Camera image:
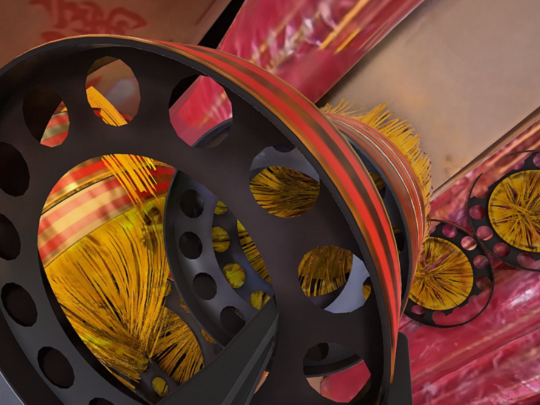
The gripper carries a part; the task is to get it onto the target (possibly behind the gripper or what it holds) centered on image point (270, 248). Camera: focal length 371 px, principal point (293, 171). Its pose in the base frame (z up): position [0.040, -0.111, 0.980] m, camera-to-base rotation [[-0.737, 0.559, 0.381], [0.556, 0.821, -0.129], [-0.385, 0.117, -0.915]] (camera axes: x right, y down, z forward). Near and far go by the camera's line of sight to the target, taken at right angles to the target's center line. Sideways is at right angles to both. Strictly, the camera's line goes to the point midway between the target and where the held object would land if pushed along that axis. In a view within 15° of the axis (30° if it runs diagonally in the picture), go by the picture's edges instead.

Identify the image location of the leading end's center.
(183, 264)

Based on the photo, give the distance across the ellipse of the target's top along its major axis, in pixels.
277

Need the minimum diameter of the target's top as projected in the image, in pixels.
237

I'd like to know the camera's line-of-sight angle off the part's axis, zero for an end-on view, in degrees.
45

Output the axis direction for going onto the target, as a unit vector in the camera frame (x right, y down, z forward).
[0.39, -0.12, 0.92]

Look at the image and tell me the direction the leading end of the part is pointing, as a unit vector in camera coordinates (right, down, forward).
[0.33, -0.24, 0.91]

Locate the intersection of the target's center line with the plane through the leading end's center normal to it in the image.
(181, 309)

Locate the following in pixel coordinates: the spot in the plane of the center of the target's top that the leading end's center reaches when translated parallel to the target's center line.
(273, 217)

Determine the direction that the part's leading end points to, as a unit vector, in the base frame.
[-0.02, -0.13, -0.99]

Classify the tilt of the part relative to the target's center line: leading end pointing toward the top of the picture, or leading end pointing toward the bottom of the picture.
Up

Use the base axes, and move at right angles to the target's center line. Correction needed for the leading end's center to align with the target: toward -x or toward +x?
+x

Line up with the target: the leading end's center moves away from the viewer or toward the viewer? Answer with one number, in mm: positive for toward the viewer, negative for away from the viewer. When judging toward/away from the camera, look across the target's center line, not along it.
-12.6

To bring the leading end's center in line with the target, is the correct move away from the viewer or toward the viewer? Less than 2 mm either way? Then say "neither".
Away

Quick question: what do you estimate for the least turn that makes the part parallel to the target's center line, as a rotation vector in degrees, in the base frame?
[8, -1, 0]
